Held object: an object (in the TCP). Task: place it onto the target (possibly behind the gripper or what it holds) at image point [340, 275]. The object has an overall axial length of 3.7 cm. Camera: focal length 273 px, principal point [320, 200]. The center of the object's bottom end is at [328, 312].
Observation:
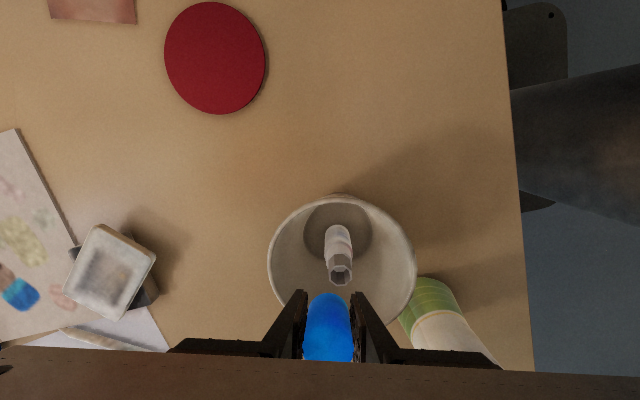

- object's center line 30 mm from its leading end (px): [328, 341]
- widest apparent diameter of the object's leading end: 41 px
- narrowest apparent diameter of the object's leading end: 39 px
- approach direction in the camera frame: [0.03, -0.25, 0.97]
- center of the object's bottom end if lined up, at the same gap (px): [343, 317]
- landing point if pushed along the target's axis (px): [328, 271]

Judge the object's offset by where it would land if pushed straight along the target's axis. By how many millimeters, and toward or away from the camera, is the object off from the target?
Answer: 3.7 mm toward the camera.

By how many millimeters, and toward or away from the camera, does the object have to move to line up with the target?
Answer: 3.7 mm away from the camera.

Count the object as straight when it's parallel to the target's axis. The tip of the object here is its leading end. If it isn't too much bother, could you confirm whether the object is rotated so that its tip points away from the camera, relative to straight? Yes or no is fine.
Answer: Yes

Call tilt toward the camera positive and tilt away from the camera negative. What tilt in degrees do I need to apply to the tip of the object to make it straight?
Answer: +11°

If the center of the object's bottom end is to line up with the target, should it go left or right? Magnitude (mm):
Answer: right, 9.1 mm

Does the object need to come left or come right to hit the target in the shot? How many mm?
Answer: Right, 9.1 mm
